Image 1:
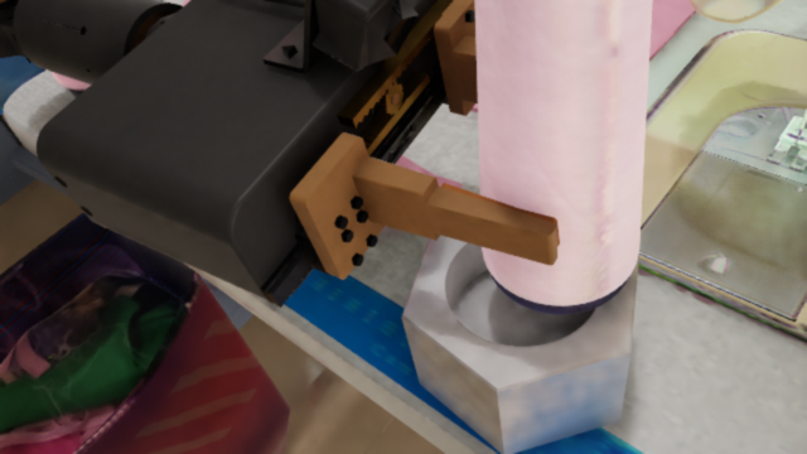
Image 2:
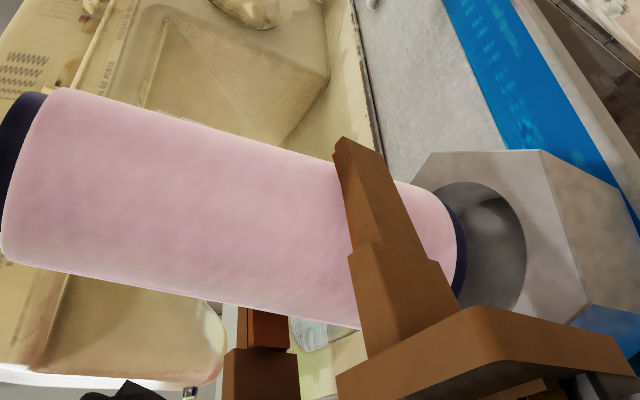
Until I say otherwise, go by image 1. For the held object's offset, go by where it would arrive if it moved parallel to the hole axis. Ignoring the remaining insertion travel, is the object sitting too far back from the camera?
Yes.

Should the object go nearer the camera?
Yes

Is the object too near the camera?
No

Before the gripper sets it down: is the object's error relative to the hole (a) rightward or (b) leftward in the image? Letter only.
a
